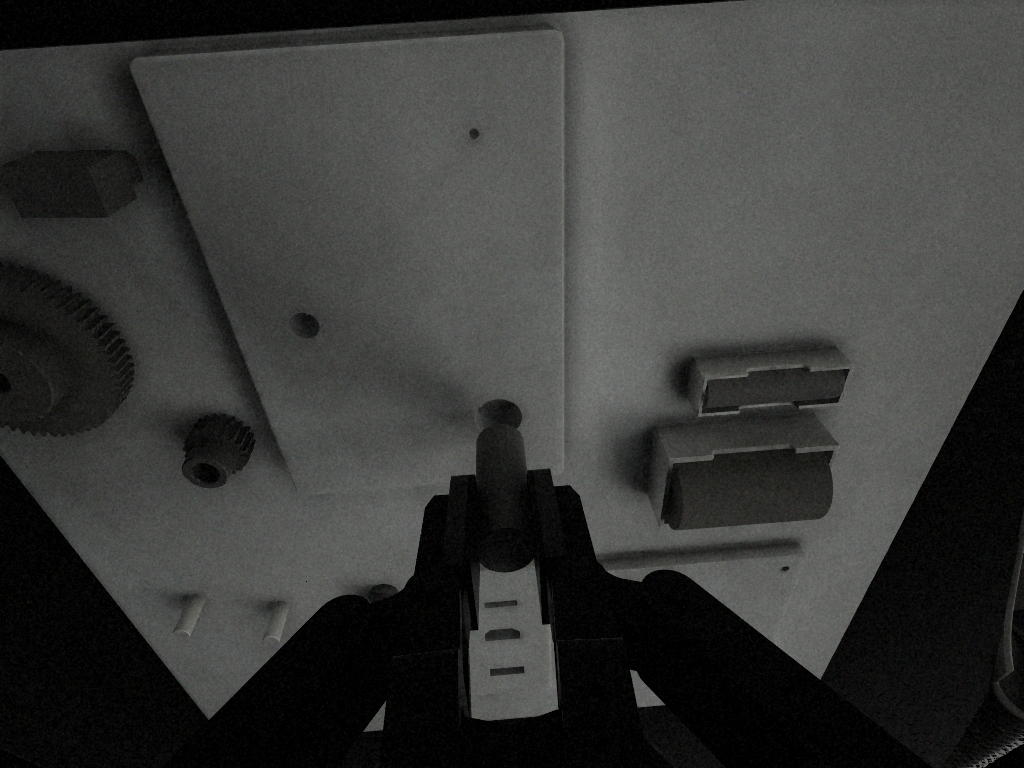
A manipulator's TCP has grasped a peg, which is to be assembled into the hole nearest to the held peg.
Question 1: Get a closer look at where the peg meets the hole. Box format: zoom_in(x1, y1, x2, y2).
zoom_in(360, 330, 670, 640)
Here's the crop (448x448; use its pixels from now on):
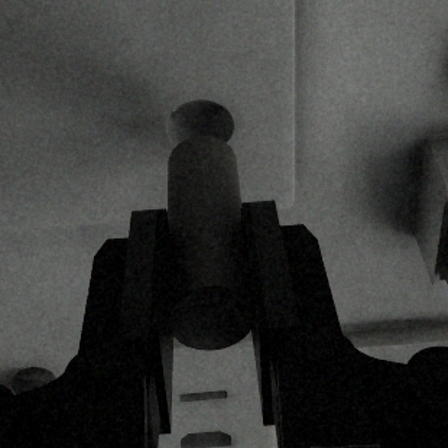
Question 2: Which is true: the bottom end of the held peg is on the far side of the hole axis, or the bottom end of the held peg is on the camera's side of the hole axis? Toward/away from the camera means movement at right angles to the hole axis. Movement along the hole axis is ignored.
Camera's side
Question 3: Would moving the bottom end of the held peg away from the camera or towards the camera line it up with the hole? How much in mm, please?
Away, 2 mm
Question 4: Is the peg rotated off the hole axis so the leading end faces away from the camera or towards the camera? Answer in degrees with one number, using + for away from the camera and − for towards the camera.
6
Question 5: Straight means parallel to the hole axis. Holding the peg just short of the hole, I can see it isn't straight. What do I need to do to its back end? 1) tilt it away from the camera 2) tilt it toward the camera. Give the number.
1
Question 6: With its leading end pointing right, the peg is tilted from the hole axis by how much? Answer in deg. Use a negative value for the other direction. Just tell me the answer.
0
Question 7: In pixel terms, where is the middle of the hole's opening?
[200, 127]
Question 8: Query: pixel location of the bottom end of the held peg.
[202, 163]
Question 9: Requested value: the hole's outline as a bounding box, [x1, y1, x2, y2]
[166, 100, 233, 152]
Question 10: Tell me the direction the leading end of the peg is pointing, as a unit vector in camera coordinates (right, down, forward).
[-0.05, -0.49, 0.87]
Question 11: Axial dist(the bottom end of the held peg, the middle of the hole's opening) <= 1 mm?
No
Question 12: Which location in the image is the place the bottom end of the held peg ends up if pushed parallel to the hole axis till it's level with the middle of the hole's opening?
[199, 121]
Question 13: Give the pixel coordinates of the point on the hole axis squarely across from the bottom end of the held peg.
[202, 169]
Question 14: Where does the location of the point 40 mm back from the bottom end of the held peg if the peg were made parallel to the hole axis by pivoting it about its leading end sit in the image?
[211, 300]
